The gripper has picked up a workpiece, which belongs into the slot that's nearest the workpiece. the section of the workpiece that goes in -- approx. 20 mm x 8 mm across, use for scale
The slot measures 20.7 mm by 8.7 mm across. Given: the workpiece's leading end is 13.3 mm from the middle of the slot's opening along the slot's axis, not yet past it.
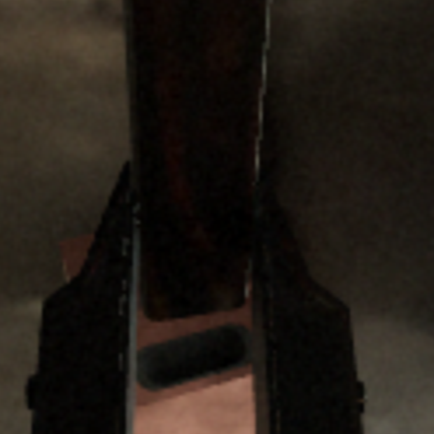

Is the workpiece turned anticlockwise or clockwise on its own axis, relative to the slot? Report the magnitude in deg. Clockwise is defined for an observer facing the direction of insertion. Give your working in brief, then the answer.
Across its leading end, its midline runs from [141, 307] to [245, 290]
Matched to the slot, that would run from [142, 312] to [243, 286]
So it's rolled about 6° clockwise
Answer: 6 degrees clockwise

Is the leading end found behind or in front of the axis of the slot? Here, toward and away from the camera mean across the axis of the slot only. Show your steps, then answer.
Leading end at [193, 299], slot at [194, 356]
Gap along the axis ≈ 13.3 mm
Pushed straight in, it lands at [194, 338]
Its miss has a component of 18.0 px away from the viewer
Scale that way ≈ 4.25 px/mm
Offset = 18.0 / 4.25 = 4.2 mm
Answer: Behind

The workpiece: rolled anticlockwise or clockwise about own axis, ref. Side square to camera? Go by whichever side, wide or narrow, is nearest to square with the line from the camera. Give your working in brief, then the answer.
Across its leading end, its midline runs from [141, 307] to [245, 290]
Square to the camera, that would run from [140, 298] to [247, 299]
So it's rolled about 12° anticlockwise
Answer: Anticlockwise

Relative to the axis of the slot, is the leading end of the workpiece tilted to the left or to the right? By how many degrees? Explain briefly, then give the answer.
Leading end at [193, 299]
50 mm back along its center line: [196, 92]
If it were straight, that would be at [191, 96]
The difference has a component of 4.5 px to the right
At about 6.85 px/mm, that's 4.5 / 6.85 = 0.7 mm
Its tail end leans asin(0.7 / 50) = 1° that way, so its leading end points to the left
Answer: 1 degree left

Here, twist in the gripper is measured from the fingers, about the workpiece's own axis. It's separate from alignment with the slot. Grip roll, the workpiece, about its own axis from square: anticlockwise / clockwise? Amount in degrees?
11 degrees anticlockwise
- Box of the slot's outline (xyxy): [142, 329, 246, 384]
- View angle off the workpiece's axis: 37 degrees
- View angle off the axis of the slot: 33 degrees
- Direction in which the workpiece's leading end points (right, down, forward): [-0.03, 0.61, 0.79]
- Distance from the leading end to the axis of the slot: 4.2 mm
